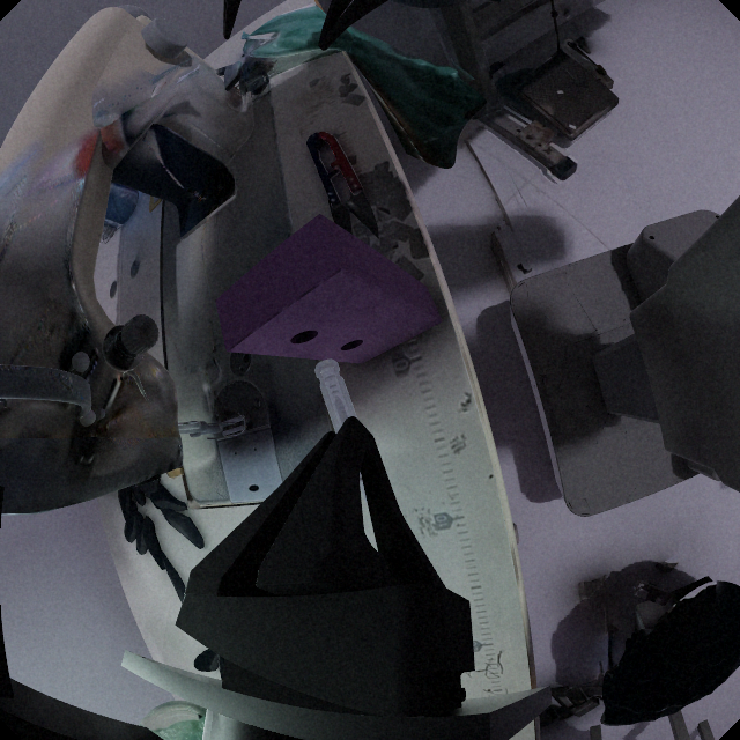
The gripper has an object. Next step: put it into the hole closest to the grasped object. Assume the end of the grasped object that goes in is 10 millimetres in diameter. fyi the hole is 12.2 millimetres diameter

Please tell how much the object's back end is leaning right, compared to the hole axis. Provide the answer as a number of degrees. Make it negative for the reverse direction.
0

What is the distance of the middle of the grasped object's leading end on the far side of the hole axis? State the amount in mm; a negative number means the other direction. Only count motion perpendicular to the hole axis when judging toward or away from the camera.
-2

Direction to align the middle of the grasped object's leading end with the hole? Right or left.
left

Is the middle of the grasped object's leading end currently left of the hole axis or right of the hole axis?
right

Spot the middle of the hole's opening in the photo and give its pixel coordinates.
[304, 337]

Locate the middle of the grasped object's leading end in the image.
[324, 362]

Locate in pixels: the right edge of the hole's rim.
[318, 332]

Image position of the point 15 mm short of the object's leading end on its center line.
[336, 396]

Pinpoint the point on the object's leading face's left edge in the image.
[313, 366]

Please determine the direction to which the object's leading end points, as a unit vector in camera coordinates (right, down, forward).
[-0.34, -0.91, 0.22]

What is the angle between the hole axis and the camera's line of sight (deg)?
69

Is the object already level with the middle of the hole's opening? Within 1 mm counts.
no

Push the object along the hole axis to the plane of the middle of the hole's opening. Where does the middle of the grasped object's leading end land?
[314, 332]

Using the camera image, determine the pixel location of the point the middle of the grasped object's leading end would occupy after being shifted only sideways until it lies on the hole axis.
[314, 367]

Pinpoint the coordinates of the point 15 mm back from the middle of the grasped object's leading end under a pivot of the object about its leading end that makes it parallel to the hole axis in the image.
[336, 396]
